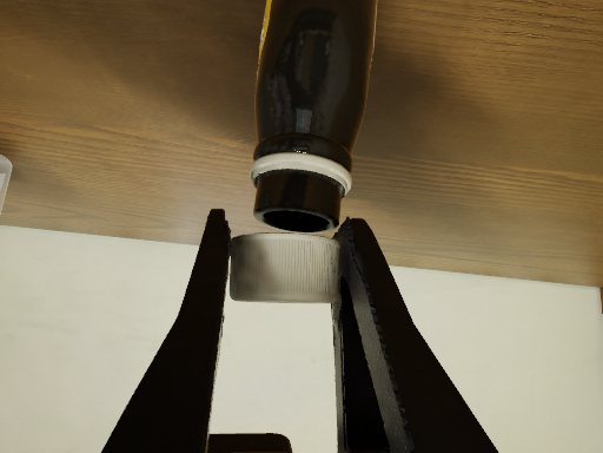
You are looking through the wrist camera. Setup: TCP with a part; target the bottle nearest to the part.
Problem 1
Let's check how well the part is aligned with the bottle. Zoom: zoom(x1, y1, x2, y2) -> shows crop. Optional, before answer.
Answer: zoom(210, 160, 380, 330)
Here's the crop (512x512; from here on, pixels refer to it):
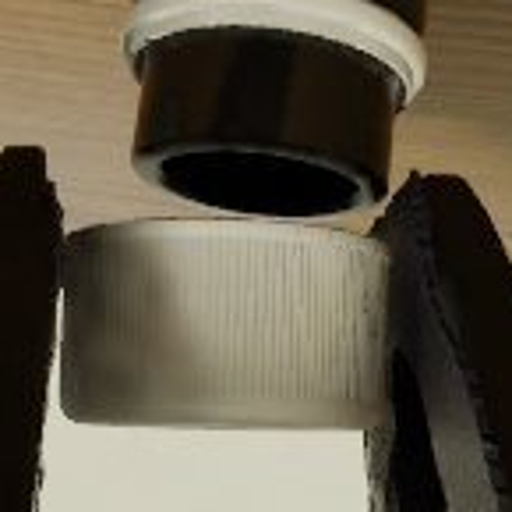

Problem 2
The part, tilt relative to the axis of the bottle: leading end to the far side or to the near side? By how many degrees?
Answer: 5.3 deg to the near side

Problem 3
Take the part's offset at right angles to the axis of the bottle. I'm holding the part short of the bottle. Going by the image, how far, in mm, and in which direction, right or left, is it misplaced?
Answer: 2.2 mm, left

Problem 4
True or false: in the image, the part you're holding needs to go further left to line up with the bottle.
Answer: False

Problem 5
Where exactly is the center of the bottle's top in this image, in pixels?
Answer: (258, 186)

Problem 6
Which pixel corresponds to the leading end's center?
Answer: (227, 245)

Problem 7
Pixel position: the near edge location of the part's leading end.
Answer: (230, 216)

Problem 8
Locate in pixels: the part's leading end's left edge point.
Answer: (63, 240)

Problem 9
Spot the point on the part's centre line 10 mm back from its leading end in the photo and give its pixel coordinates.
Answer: (223, 357)

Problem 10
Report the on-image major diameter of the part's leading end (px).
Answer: 327

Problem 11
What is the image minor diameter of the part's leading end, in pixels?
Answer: 52

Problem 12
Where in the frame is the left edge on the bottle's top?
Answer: (128, 171)

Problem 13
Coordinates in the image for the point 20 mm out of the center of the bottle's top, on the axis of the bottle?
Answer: (234, 401)

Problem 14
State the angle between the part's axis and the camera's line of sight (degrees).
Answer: 81.0

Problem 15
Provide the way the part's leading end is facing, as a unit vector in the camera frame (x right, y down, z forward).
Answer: [0.02, -0.98, 0.19]

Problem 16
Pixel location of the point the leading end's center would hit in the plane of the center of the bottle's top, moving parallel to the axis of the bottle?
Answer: (235, 178)
